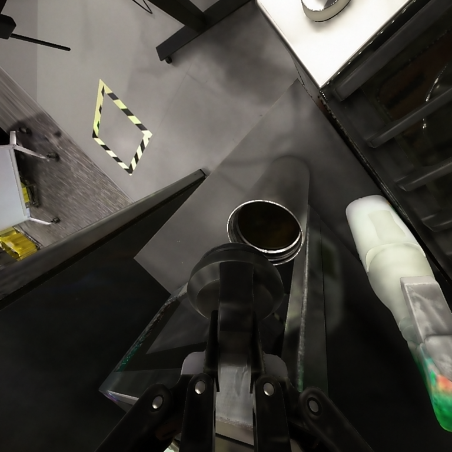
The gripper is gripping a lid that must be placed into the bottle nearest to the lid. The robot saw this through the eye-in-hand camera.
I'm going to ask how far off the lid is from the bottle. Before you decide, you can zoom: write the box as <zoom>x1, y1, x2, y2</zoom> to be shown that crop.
<zoom>90, 120, 360, 390</zoom>
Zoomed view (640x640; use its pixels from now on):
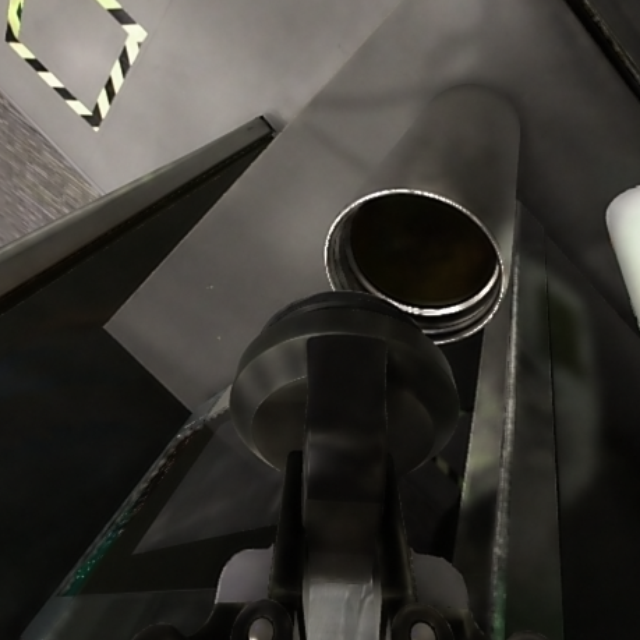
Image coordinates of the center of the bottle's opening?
(407, 274)
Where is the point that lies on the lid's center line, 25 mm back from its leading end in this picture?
(342, 406)
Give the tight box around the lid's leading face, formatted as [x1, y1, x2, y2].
[264, 287, 423, 406]
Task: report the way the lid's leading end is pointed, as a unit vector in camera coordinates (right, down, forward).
[0.05, -0.52, 0.85]
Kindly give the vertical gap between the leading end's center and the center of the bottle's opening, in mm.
31
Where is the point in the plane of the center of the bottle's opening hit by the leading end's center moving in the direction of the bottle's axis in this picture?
(367, 305)
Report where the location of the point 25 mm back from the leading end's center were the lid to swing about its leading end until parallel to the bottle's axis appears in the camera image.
(317, 402)
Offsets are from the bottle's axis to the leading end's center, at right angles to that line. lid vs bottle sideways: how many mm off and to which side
10 mm, left
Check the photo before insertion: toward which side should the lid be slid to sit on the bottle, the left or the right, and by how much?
The right, 10 mm
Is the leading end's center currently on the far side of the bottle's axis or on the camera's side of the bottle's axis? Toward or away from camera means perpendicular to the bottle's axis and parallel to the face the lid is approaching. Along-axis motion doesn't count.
Far side
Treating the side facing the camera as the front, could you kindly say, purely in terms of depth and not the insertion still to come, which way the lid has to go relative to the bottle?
Toward the front
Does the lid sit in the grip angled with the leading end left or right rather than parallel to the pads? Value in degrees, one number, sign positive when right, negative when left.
+1
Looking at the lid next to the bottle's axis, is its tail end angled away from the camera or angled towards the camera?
Towards
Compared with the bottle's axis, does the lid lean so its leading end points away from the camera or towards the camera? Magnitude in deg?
6 degrees away
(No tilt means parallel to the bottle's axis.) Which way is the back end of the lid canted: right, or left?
It's canted right.
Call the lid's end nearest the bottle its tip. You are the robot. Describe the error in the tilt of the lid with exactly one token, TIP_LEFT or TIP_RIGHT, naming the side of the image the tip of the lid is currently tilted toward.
TIP_LEFT
